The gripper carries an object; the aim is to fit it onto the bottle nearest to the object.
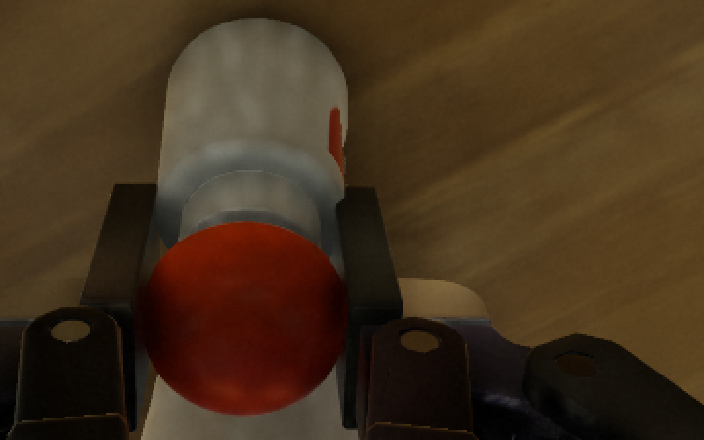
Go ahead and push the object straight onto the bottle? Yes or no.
No. Tilt the object's rear end 8 degrees further from the camera, pivoting on its leading end. Shift the object 2.4 mm nearer to the camera. Then push it straight on.
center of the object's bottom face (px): (245, 306)
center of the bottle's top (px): (248, 267)
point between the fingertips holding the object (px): (245, 245)
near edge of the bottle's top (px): (251, 208)
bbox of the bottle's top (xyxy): [175, 209, 321, 322]
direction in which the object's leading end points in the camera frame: [-0.04, -0.42, 0.91]
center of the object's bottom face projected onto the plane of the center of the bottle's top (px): (246, 279)
